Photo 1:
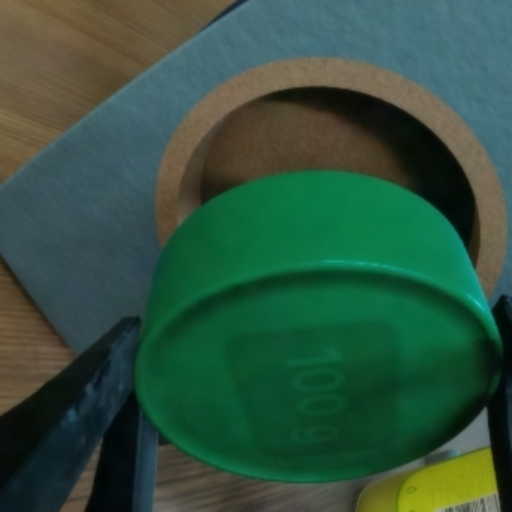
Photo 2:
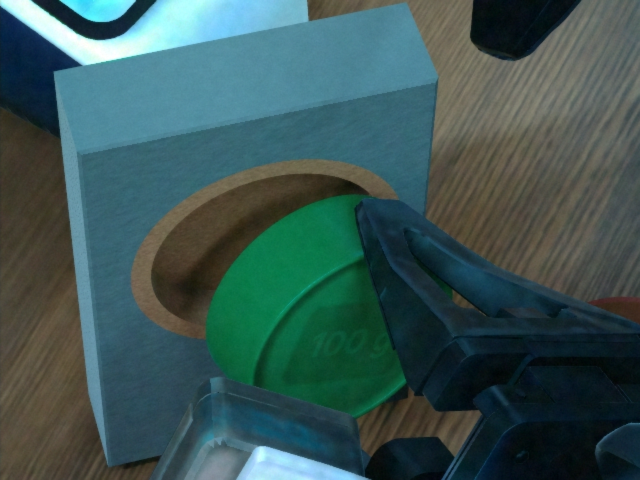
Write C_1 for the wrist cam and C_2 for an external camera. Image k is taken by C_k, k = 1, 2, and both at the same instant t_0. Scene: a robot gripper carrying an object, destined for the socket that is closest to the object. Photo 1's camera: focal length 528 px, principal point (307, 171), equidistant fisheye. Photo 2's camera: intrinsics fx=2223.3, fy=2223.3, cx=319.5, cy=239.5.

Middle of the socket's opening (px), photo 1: (322, 241)
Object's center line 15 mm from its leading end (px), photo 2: (336, 323)

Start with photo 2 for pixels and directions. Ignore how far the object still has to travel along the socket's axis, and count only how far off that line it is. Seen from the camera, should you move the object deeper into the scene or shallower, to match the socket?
Shallower
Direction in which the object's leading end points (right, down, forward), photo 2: [-0.51, -0.60, 0.61]
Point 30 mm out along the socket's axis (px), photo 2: (297, 337)
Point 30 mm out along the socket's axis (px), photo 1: (291, 324)
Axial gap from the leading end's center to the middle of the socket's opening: 11.8 mm
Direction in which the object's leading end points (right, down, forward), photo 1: [-0.05, -0.50, 0.86]
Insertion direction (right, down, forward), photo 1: [0.20, -0.36, 0.91]
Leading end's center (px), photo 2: (309, 289)

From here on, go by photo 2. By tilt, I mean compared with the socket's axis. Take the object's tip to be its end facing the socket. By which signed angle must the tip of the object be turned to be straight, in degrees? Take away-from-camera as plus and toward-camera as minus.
-4°

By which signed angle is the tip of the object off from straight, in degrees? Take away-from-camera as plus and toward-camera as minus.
+4°
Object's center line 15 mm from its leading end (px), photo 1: (317, 365)
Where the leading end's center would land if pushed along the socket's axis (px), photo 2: (297, 257)
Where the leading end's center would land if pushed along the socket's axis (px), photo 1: (323, 279)
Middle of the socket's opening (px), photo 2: (268, 253)
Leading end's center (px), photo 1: (313, 309)
